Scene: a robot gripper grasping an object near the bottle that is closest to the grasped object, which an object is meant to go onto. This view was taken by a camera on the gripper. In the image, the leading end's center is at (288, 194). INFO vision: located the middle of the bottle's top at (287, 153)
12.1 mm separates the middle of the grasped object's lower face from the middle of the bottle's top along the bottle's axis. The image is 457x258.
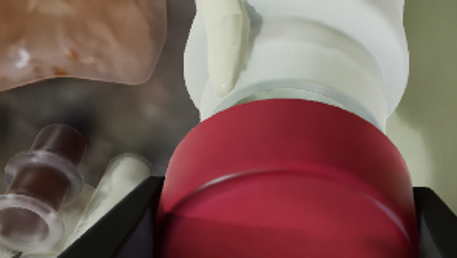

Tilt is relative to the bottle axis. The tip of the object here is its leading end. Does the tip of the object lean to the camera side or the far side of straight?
It leans to the far side, by 2°.
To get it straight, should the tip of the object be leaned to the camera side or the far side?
Lean it 2° to the camera side.
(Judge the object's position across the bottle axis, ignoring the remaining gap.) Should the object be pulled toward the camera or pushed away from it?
pushed
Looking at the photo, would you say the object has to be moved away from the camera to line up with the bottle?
Yes
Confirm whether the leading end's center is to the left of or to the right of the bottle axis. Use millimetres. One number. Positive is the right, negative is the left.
0
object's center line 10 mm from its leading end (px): (285, 247)
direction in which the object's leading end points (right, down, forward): [0.04, -0.49, 0.87]
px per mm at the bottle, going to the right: 5.8
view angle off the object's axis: 47 deg
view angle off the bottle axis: 45 deg
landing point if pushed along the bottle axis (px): (291, 138)
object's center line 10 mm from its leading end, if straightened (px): (285, 249)
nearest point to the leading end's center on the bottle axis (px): (284, 209)
